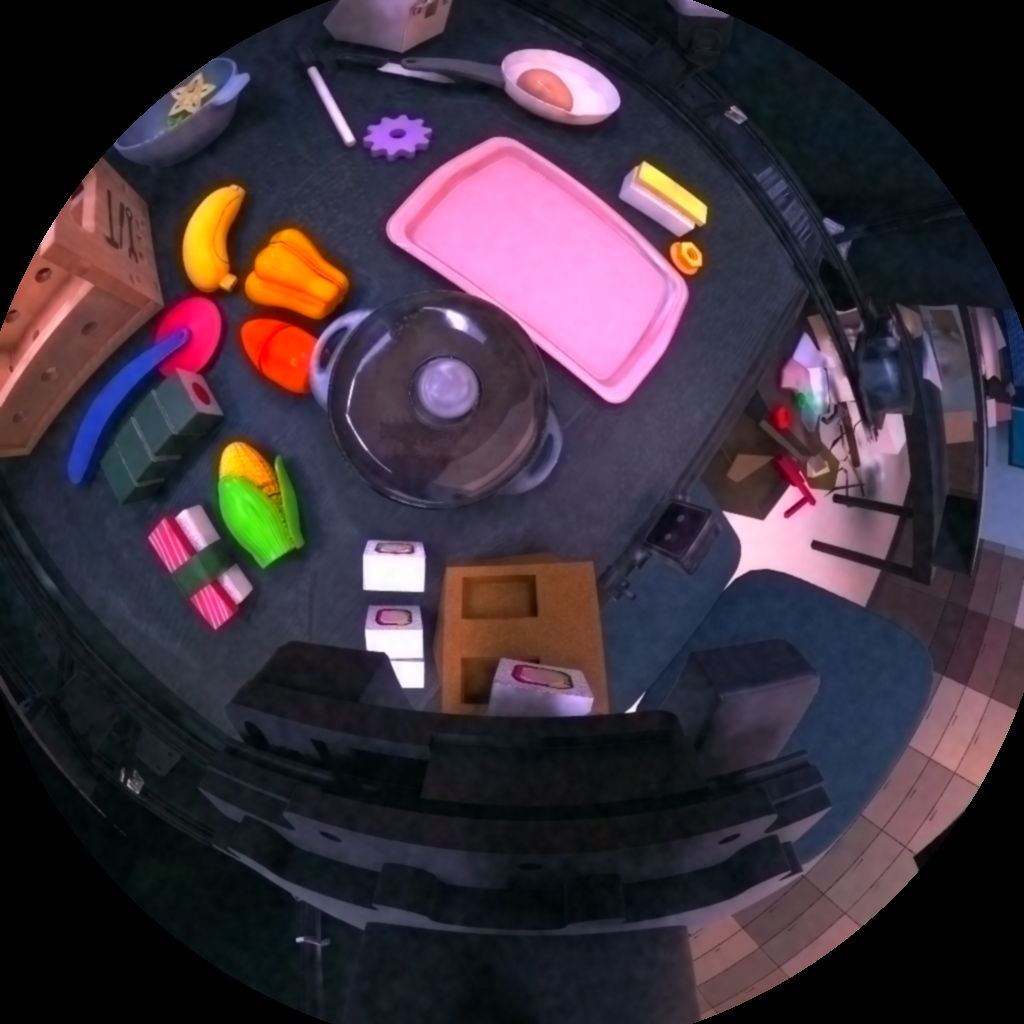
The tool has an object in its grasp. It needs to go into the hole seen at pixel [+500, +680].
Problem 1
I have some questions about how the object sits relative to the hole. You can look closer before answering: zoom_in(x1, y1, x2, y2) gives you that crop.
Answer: zoom_in(390, 560, 640, 810)
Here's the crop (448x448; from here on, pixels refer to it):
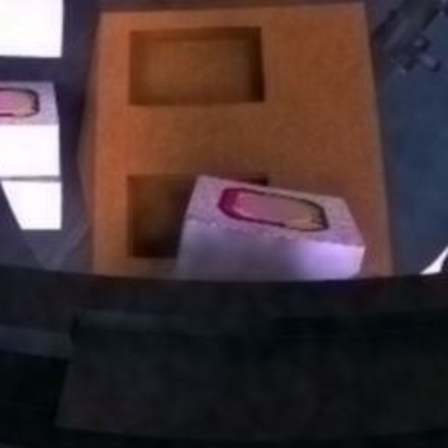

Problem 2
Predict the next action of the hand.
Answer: Swing the object's tail end 24° toward the top of the picture, pivoting on its leading end. Twist it 13° anticlockwise, as seen from its tail end. Shift the object 16.9 mm to the left and 3.8 mm toward the top of the picture. Then slide it straight in.
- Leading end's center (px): (263, 226)
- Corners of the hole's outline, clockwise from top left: (126, 173), (269, 170), (273, 255), (126, 258)
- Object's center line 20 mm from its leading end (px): (264, 253)
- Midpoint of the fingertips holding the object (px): (252, 277)
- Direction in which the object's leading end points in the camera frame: [0.05, 0.14, 0.99]

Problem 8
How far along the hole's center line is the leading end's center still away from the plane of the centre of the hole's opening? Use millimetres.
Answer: Hard to tell from nearly end-on: roughly 0 to 11 mm. A side view would settle it.
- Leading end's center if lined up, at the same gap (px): (196, 212)
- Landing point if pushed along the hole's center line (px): (262, 228)
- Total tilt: 24°
